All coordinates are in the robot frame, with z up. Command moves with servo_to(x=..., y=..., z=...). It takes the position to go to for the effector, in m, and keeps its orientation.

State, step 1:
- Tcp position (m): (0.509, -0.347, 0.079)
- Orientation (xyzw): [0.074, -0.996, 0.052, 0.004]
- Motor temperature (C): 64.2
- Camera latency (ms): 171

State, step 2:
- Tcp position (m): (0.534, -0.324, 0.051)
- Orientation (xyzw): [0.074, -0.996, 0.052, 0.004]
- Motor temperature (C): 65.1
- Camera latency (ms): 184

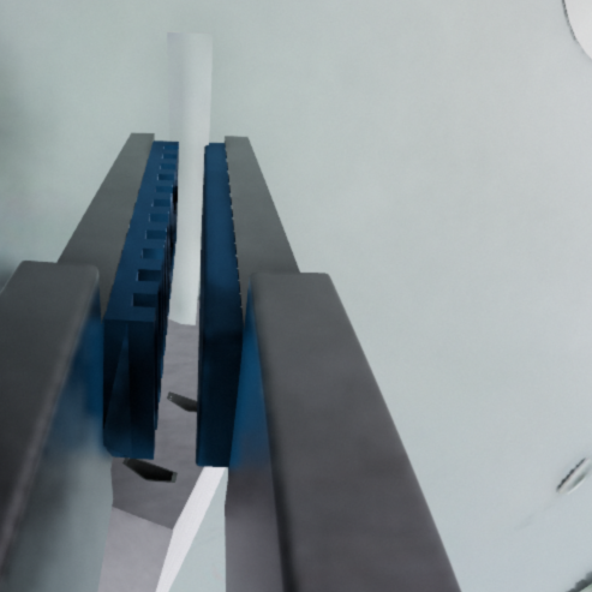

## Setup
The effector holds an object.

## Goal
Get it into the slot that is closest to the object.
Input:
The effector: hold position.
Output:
servo_to(x=0.534, y=-0.324, z=0.051)
